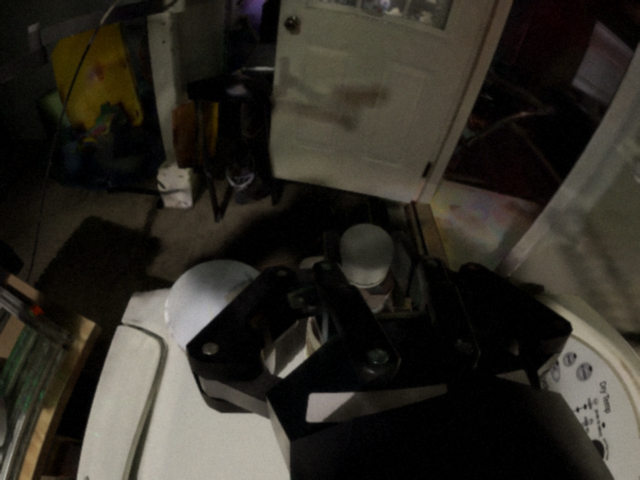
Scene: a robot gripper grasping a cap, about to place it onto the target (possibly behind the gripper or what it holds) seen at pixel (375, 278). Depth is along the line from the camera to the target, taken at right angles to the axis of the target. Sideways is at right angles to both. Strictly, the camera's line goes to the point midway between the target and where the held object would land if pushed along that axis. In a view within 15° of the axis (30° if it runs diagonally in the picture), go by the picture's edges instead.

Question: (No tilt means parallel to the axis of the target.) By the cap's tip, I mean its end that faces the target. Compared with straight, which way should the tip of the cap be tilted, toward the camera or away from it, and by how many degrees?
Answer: Toward the camera, 9°
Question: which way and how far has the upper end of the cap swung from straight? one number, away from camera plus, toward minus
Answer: -9°
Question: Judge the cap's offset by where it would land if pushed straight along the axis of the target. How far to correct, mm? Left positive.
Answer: -10.7 mm
